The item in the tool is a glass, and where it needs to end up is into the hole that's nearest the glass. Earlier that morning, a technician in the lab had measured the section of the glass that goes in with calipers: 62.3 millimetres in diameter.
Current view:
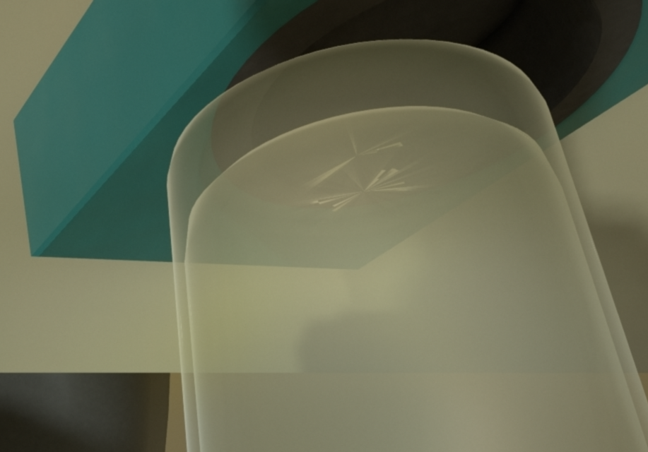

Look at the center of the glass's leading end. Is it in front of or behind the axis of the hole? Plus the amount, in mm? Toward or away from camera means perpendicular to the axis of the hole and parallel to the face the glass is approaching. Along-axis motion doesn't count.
in front, 5.9 mm
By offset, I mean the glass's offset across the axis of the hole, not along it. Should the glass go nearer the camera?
No
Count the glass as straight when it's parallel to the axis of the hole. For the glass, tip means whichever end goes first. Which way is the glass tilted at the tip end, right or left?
Right
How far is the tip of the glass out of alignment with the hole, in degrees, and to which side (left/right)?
6.1 degrees, right
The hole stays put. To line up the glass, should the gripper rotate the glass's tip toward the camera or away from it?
Rotate the tip 2.9° toward the camera.
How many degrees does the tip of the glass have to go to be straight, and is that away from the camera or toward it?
2.9°, toward the camera
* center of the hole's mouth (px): (426,104)
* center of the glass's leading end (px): (355,149)
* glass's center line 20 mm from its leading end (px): (377,258)
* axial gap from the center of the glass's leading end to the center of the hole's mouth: 6.5 mm
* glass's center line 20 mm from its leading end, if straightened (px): (391,256)
